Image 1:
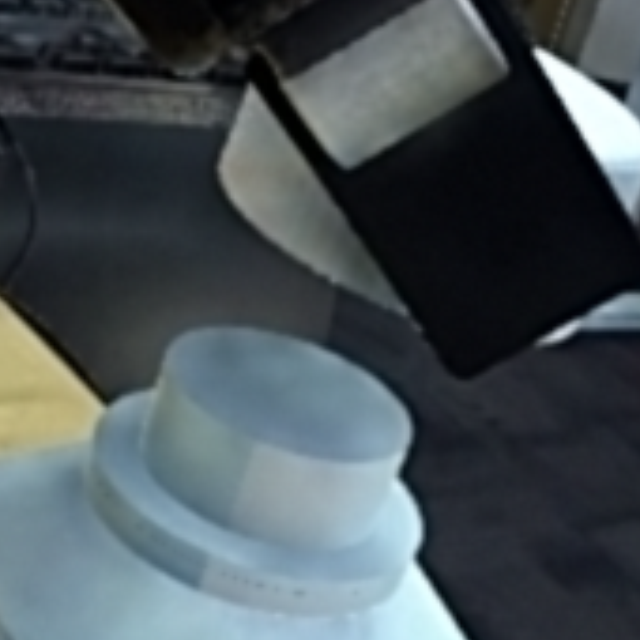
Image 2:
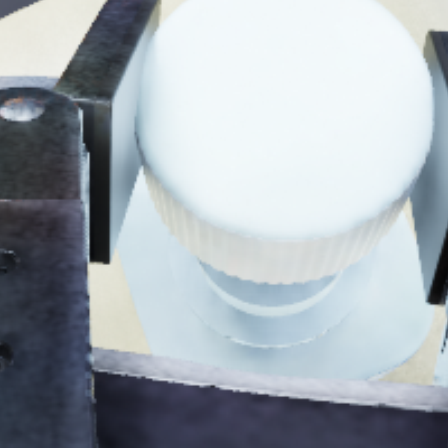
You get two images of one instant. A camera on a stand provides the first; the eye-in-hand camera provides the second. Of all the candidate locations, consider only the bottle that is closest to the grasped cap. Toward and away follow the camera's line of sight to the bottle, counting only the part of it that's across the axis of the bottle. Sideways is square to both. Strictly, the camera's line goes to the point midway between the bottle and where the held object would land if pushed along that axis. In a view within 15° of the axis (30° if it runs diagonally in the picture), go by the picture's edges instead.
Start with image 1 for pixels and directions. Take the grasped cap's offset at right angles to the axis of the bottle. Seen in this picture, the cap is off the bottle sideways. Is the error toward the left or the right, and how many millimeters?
Toward the right, 5.7 mm

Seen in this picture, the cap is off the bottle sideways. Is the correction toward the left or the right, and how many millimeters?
Toward the left, 5.7 mm

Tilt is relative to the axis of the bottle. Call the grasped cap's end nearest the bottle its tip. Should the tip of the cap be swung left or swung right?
It should be swung right.

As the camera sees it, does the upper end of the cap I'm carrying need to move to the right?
No

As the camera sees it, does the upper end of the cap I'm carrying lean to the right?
Yes
